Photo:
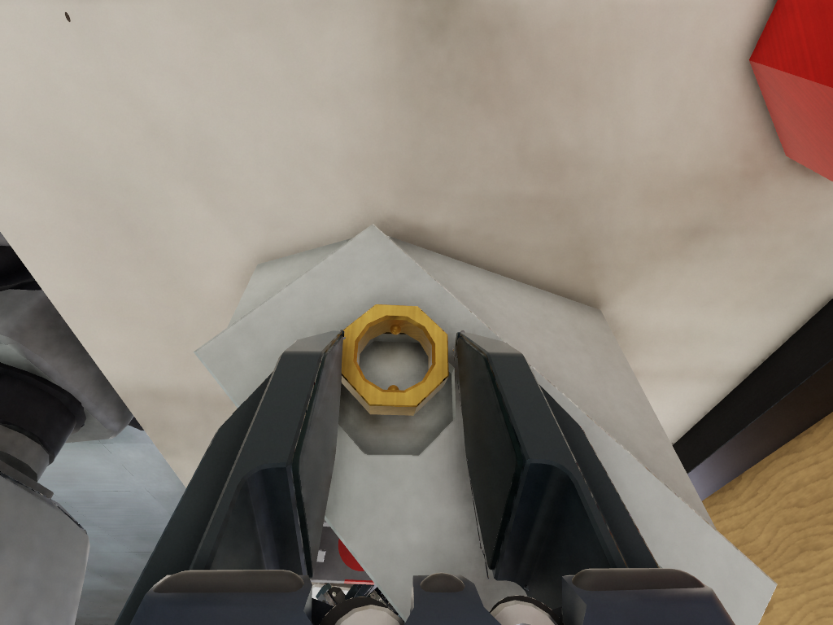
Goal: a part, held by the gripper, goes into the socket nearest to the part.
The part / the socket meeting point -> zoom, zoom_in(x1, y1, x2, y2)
zoom_in(250, 270, 530, 550)
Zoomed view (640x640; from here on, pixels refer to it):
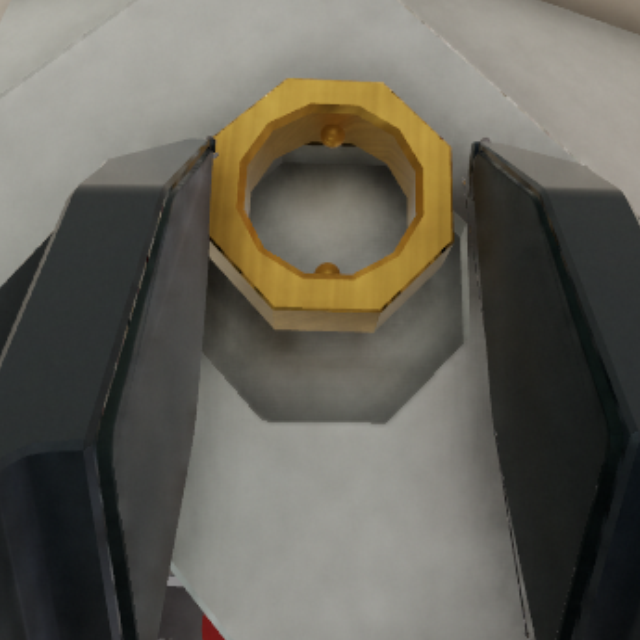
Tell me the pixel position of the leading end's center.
[328, 217]
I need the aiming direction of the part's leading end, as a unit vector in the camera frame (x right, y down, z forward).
[-0.08, 0.45, 0.89]
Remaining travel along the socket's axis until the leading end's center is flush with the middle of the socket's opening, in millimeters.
Unclear when looking along the axis: roughly 0 to 11 mm. A look from the side would help.
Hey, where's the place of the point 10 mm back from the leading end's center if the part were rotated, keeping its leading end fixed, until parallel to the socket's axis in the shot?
[328, 188]
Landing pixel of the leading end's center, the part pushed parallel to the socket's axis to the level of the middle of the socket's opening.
[328, 221]
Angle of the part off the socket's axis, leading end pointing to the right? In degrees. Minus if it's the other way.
-2
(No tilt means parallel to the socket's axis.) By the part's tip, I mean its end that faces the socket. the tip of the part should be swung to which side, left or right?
right
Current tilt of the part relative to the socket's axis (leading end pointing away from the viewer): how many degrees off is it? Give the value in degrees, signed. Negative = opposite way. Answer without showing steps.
0
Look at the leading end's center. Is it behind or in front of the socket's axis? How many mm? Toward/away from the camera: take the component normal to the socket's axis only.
7 mm behind
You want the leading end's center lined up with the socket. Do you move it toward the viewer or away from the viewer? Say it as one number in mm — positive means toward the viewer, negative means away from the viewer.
7
